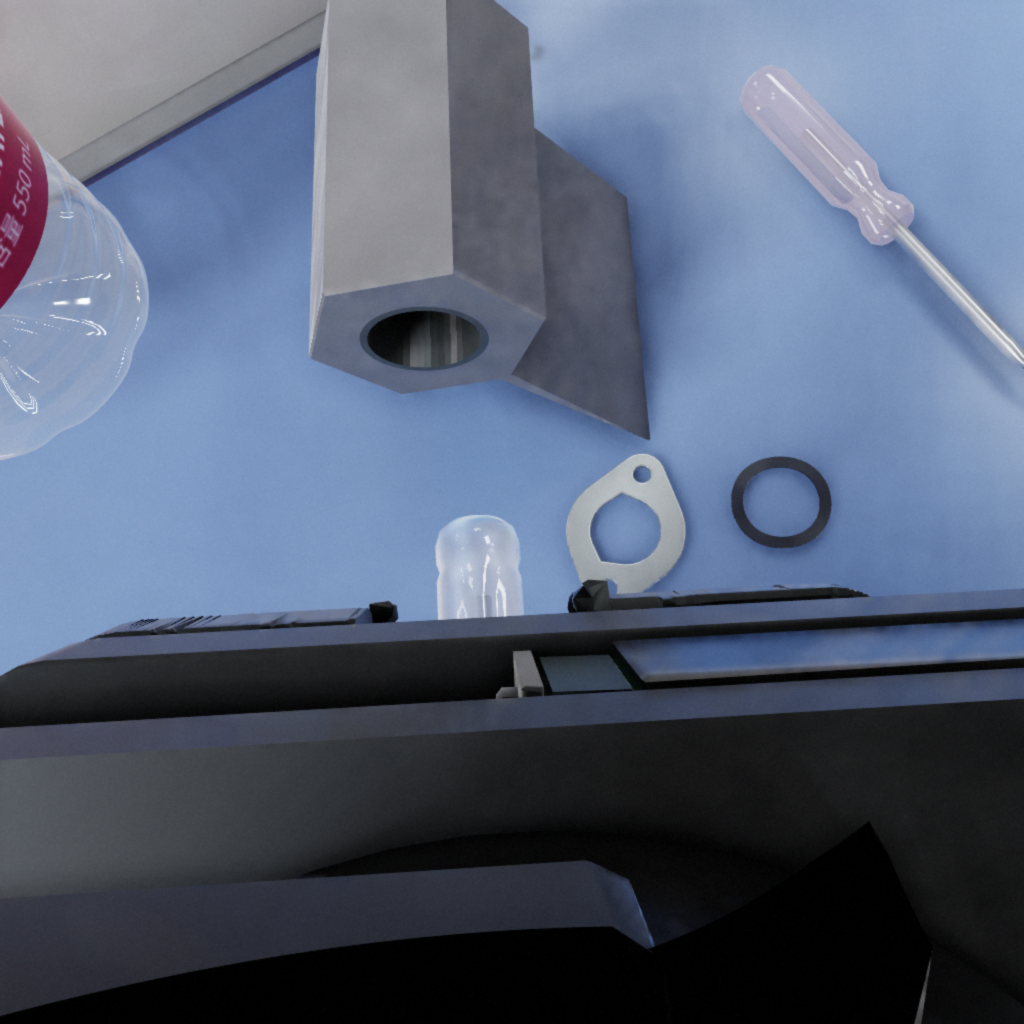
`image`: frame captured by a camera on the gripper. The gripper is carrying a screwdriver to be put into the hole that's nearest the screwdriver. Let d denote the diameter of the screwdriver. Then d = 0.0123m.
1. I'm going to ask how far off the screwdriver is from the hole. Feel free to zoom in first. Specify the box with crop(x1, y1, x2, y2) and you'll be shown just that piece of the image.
crop(200, 230, 620, 650)
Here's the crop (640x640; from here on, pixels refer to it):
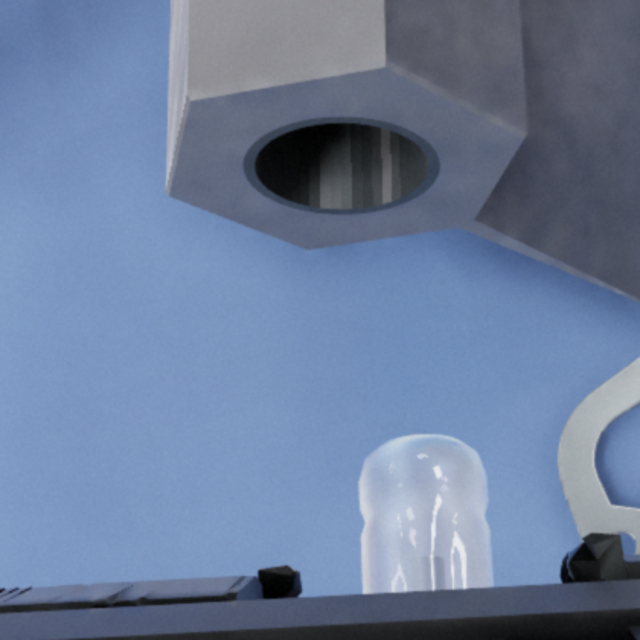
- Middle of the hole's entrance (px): (342, 168)
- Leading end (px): (421, 441)
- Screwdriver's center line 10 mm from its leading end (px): (426, 540)
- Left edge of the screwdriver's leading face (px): (369, 443)
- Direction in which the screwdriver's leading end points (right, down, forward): [-0.06, -0.94, 0.34]
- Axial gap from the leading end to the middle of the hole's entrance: 26.2 mm
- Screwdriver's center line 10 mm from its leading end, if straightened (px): (424, 540)
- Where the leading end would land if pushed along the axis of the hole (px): (413, 200)

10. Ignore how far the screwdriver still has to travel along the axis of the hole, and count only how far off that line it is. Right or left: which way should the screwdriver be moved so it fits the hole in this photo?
left

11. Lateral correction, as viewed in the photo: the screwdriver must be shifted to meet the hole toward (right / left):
Left

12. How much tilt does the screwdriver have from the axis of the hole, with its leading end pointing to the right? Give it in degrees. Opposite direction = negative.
-1.0

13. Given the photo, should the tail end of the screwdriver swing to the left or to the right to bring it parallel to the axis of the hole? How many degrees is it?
1.0 degrees left

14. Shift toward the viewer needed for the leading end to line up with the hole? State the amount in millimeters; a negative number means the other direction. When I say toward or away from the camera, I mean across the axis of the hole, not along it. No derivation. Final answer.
6.9

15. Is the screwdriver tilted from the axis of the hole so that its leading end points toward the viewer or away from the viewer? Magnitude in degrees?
0.4 degrees away

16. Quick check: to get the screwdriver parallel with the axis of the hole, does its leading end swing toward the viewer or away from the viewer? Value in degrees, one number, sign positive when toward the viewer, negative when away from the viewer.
0.4
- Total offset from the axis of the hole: 9.9 mm
